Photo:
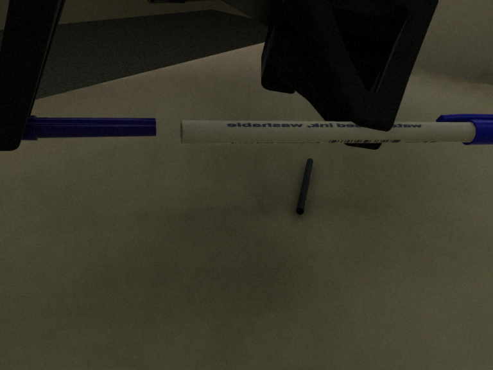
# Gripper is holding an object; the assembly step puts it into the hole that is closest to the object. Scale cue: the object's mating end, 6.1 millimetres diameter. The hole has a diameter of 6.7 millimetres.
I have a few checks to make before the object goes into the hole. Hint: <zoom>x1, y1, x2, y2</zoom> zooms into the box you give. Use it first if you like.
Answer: <zoom>60, 50, 220, 210</zoom>
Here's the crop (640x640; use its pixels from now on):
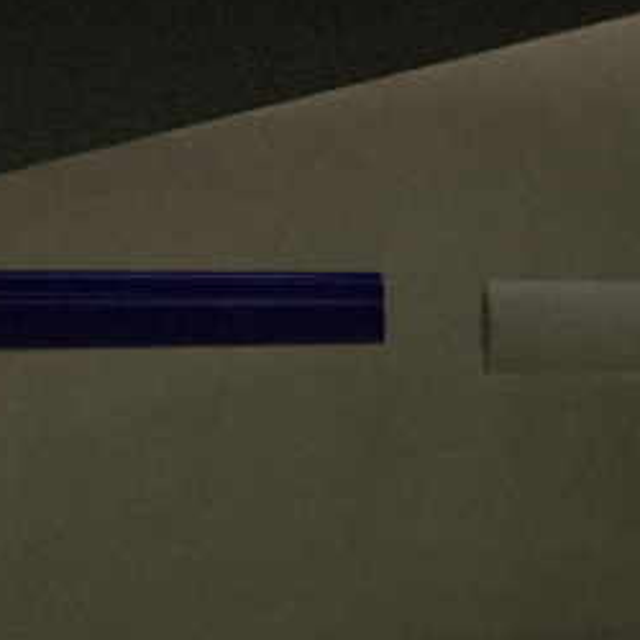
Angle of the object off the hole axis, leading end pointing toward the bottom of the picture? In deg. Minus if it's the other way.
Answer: -1
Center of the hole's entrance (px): (485, 328)
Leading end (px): (382, 308)
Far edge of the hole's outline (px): (481, 328)
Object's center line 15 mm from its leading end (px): (194, 309)
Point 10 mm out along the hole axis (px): (367, 328)
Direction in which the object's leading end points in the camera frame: [0.97, -0.04, 0.26]
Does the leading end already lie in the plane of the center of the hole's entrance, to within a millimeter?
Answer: No
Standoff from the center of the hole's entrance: 8.9 mm
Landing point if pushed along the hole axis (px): (489, 308)
